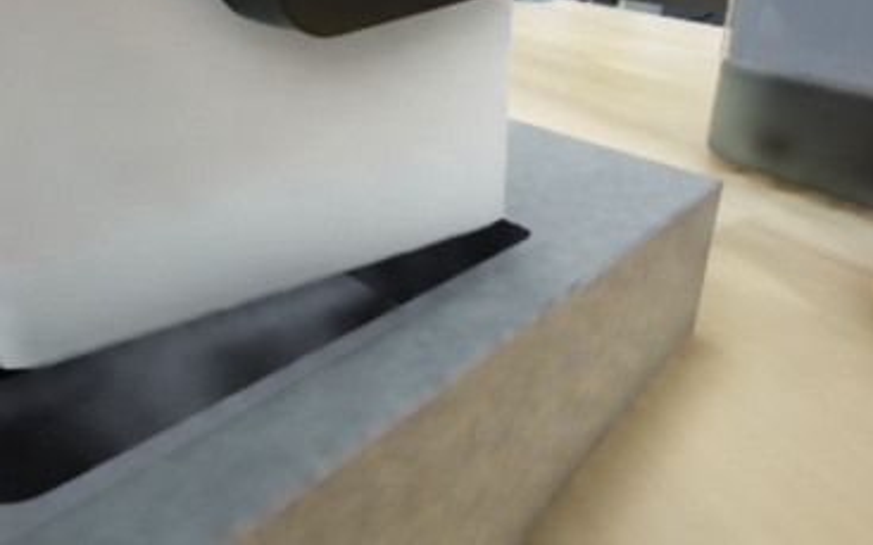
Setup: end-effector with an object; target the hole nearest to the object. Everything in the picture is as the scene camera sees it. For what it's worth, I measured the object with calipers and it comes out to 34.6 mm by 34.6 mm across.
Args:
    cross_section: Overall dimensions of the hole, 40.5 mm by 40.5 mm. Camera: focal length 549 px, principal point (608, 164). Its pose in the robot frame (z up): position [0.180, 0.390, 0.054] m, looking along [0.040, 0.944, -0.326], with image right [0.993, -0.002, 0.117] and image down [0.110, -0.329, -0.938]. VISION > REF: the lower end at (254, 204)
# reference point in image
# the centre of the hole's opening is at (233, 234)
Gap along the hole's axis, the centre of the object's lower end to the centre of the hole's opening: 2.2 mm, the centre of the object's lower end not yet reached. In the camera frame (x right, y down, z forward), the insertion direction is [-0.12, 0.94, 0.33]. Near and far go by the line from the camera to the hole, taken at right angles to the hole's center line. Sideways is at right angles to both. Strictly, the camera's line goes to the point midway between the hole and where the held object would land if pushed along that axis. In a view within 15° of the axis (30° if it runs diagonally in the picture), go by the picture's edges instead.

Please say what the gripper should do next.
Roll the object 12° counterclockwise, as seen from its rear end. Then guide it straight in.
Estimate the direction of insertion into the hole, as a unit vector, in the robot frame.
[0.00, 0.00, -1.00]
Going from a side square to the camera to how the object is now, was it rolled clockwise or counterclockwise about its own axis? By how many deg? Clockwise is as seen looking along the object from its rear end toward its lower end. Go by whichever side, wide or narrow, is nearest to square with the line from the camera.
counterclockwise, 14°
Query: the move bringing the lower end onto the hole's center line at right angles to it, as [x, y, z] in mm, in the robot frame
[-0.7, -2.2, 0.0]
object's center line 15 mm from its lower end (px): (234, 48)
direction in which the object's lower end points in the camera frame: [-0.11, 0.93, 0.34]
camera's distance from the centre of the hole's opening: 6.3 cm
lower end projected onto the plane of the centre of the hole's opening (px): (256, 225)
